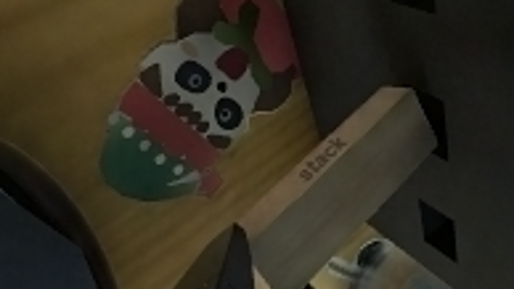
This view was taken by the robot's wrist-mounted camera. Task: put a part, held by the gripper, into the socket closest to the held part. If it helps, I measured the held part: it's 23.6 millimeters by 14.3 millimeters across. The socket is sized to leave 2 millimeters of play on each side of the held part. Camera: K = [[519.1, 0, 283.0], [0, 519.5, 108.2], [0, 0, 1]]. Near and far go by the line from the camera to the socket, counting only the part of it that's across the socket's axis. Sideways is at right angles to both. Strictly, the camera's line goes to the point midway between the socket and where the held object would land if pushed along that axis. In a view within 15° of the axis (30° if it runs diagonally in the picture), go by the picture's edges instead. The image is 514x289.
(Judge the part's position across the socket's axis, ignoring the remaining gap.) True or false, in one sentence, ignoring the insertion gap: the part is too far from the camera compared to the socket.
False, it is not too far from the camera.
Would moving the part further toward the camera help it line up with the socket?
No
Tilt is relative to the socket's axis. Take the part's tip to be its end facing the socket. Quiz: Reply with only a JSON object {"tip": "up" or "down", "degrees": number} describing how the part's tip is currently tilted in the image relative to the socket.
{"tip": "up", "degrees": 7}
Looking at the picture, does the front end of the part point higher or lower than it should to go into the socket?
higher
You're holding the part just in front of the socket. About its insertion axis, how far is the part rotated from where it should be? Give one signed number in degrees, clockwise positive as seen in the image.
-17°
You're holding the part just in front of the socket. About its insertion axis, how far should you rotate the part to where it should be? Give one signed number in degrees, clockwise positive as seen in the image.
+17°
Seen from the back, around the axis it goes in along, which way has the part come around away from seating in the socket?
Counterclockwise
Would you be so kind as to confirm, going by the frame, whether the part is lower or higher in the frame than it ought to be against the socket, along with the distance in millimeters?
Higher, 5.2 mm
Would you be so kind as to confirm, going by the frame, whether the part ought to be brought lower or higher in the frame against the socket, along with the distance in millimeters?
Lower, 5.2 mm
